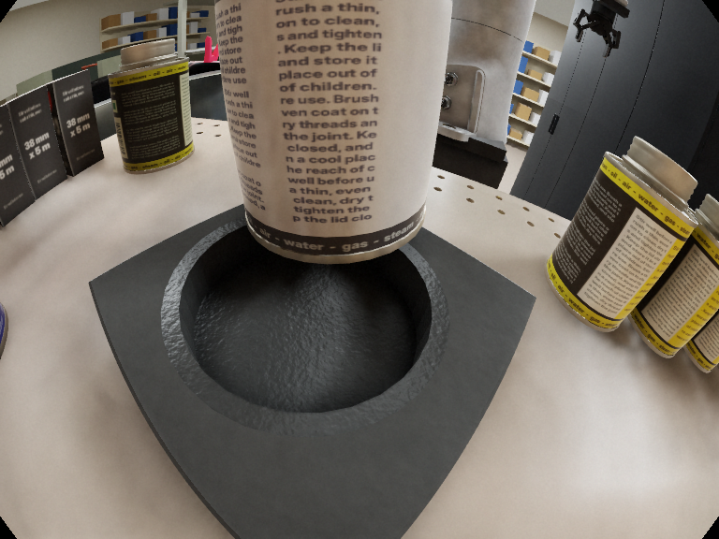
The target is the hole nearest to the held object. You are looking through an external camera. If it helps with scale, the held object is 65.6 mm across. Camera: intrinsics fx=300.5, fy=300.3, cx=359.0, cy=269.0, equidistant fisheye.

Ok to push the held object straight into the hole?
Not yet. Tilt the held object's upper end 7.0° right, pivoting on its bottom. Move the held object 6.9 mm left and 38.2 mm closer to the camera. Then push it straight in.

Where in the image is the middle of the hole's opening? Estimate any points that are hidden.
[306, 287]

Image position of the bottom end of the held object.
[335, 202]

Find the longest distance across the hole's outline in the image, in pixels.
252 px

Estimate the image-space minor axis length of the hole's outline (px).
196 px

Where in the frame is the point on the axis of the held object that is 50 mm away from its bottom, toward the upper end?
[333, 62]

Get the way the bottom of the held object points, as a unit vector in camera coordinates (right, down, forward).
[-0.03, 0.71, 0.70]

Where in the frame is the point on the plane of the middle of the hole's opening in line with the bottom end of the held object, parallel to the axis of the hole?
[333, 213]

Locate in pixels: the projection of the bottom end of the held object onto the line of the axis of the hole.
[306, 275]

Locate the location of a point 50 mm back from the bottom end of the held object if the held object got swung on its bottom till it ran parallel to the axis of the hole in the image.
[354, 63]
